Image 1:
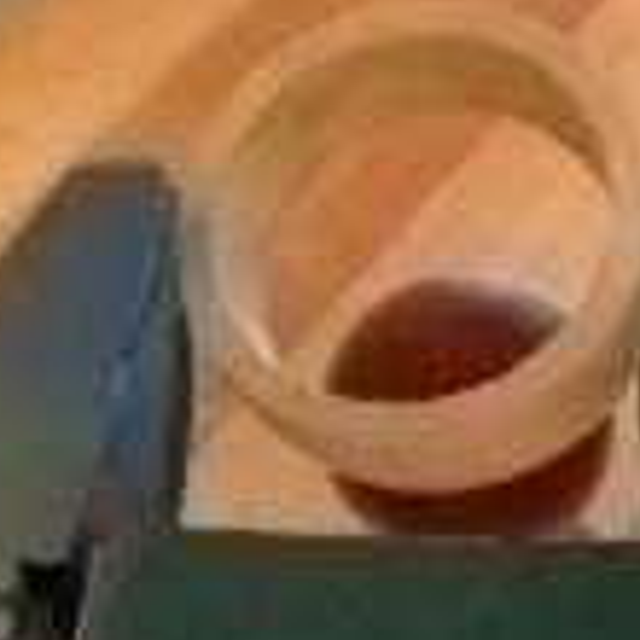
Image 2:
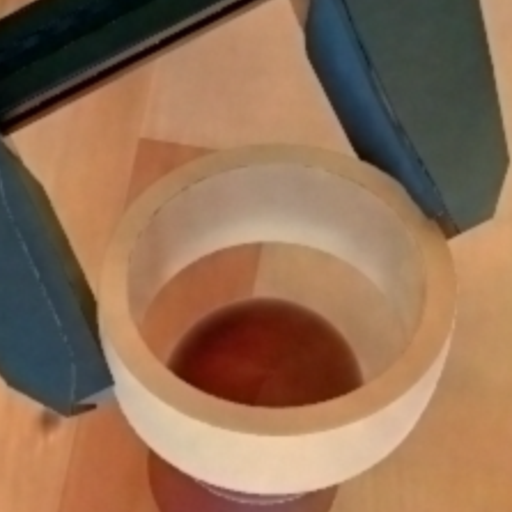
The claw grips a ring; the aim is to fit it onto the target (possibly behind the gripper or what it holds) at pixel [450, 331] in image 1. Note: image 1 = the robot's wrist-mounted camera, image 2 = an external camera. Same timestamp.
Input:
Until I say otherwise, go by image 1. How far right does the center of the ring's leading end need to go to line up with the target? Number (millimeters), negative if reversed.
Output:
-0.2
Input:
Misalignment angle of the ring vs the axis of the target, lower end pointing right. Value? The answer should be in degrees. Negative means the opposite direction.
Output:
7
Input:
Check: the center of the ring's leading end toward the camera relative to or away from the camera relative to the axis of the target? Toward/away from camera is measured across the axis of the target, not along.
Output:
Toward
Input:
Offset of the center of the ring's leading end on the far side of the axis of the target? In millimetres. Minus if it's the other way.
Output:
-0.7
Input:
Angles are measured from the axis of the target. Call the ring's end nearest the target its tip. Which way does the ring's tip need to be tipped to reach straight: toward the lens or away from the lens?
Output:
Toward the lens, by 14°.
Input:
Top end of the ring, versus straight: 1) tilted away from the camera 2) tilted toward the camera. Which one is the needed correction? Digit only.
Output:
1
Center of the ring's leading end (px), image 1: [442, 276]
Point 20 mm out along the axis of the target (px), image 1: [426, 199]
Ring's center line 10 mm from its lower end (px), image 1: [419, 233]
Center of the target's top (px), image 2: [268, 372]
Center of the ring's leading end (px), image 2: [269, 349]
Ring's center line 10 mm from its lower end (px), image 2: [272, 304]
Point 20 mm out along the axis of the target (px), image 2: [280, 329]
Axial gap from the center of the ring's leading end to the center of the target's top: 9.8 mm
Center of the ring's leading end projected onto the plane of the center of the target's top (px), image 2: [264, 369]
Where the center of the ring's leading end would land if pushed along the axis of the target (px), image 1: [453, 337]
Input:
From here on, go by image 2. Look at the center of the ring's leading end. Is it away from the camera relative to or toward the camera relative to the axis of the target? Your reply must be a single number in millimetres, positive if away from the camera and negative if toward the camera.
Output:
0.4
